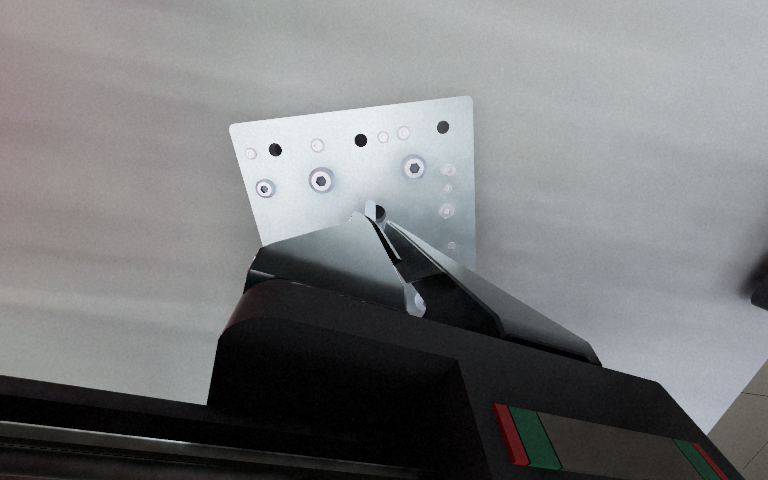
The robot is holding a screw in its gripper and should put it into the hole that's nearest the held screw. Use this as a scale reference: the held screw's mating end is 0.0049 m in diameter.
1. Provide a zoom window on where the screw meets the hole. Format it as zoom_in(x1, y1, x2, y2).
zoom_in(320, 150, 420, 250)
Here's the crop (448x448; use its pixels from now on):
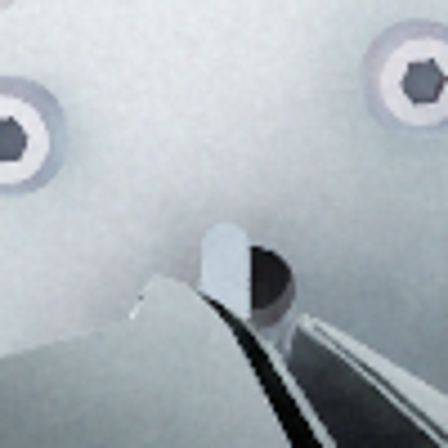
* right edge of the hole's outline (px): (296, 288)
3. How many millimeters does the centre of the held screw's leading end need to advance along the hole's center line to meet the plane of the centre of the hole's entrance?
Hard to tell when looking along the axis: roughly 0 to 14 mm. A side view would settle it.
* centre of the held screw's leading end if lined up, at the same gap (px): (255, 306)
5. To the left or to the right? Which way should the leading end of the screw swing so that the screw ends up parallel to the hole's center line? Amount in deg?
2° left
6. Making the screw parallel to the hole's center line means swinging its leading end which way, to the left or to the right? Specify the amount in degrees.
2° left
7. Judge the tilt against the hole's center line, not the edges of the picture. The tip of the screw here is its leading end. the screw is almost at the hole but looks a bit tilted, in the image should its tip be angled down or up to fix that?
its tip should be angled down.
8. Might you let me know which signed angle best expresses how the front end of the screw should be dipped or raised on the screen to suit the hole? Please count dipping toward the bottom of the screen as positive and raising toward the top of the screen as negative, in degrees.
+20°
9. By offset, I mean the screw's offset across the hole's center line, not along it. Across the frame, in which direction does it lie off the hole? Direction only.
left
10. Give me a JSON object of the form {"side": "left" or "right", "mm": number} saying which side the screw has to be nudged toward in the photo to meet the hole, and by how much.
{"side": "right", "mm": 3.1}
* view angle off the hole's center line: 14°
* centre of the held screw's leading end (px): (226, 240)
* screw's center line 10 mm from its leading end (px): (224, 291)
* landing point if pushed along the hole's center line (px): (225, 225)
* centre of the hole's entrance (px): (252, 288)
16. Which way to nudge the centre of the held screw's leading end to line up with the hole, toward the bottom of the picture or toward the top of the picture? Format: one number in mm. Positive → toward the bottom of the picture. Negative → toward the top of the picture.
7.4
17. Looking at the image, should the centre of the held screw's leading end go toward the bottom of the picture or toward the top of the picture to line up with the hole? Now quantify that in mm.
7.4 mm down
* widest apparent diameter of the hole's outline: 86 px
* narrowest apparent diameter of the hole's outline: 83 px
